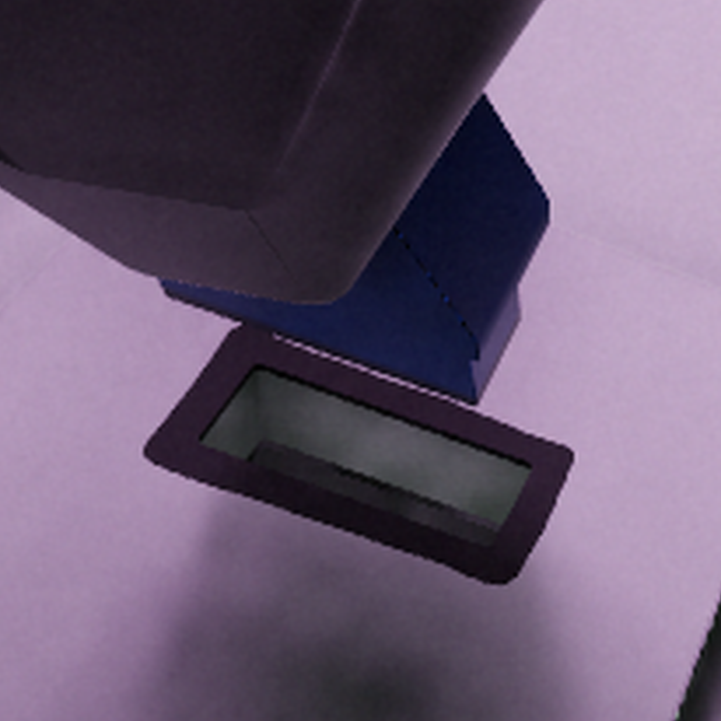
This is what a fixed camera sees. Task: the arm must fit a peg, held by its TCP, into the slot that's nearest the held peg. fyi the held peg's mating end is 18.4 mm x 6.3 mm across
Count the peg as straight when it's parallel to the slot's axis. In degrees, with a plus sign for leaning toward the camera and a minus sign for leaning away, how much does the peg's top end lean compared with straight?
+13°

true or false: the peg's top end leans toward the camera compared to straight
true

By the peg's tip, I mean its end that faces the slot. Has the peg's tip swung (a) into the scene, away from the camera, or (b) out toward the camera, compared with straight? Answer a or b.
a

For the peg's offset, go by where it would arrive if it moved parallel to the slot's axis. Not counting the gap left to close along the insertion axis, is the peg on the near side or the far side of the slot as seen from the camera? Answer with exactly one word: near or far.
far

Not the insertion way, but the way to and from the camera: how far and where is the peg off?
1.0 mm too far from the camera

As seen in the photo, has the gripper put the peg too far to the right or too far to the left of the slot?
It has put it too far to the left.

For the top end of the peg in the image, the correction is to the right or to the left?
right
